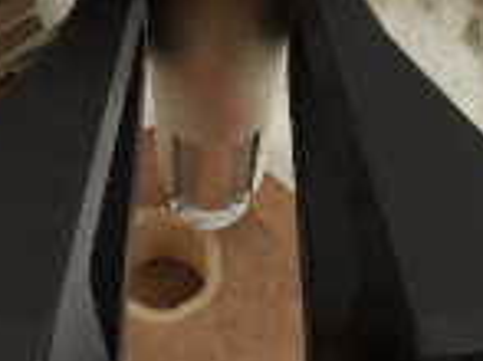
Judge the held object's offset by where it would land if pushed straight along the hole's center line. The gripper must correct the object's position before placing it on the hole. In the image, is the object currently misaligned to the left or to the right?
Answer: To the right
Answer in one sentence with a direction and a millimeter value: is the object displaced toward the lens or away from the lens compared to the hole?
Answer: It is displaced 9.7 mm away from the lens.
